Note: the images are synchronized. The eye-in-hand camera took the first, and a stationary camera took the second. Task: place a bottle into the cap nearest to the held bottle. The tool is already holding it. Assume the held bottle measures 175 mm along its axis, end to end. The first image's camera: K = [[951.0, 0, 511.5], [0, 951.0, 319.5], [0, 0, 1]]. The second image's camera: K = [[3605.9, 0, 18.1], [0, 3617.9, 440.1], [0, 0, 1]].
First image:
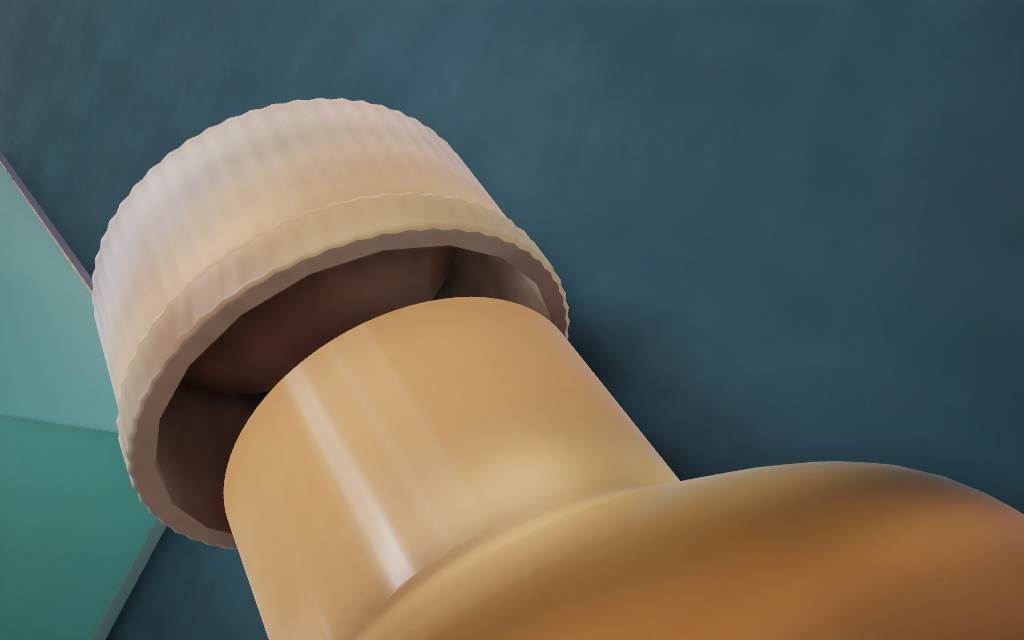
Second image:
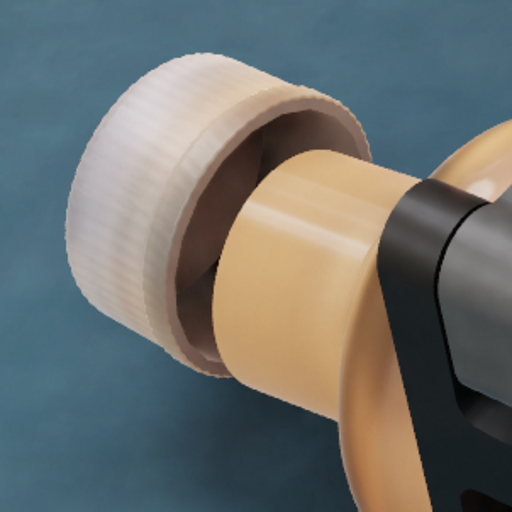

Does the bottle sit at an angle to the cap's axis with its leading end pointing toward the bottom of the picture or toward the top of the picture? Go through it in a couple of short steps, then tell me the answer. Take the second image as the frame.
Leading end at (295, 271)
10 mm back along its center line: (352, 291)
If it were straight, that would be at (349, 298)
The difference has a component of 7.5 px toward the top of the picture
At about 7.47 px/mm, that's 7.5 / 7.47 = 1.0 mm
Its back end leans asin(1.0 / 10) = 6° that way, so its leading end points toward the bottom of the picture
Answer: Down
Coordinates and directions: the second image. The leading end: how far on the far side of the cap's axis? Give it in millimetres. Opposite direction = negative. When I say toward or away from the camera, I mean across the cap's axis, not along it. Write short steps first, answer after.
The second image: leading end at (295, 271), cap at (271, 238)
The first image: leading end at (414, 449), cap at (369, 407)
Let g be the gap along the axis, d the offset away from the second image's camera, and s the offset downward in the second image
s ≈ 2.4 mm
In the second image it looks 5.0 mm out along the axis: 0.81 g + 0.59 d = 5.0
In the first image it looks 1.9 mm across the axis (right is positive): 0.95 d - 0.31 s = 1.9
Solving: g = 4.1 mm, d = 2.8 mm
Answer: 2.8
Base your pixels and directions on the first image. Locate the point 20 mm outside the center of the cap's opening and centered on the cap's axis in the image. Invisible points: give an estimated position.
(463, 594)
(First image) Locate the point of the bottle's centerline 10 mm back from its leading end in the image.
(460, 532)
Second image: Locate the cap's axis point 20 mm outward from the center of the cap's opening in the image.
(379, 293)
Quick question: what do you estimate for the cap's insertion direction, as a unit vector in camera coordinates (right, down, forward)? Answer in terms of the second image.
[-0.68, -0.40, 0.62]
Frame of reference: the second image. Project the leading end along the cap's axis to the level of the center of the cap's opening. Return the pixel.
(273, 259)
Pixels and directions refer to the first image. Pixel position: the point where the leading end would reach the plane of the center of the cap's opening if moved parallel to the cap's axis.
(396, 416)
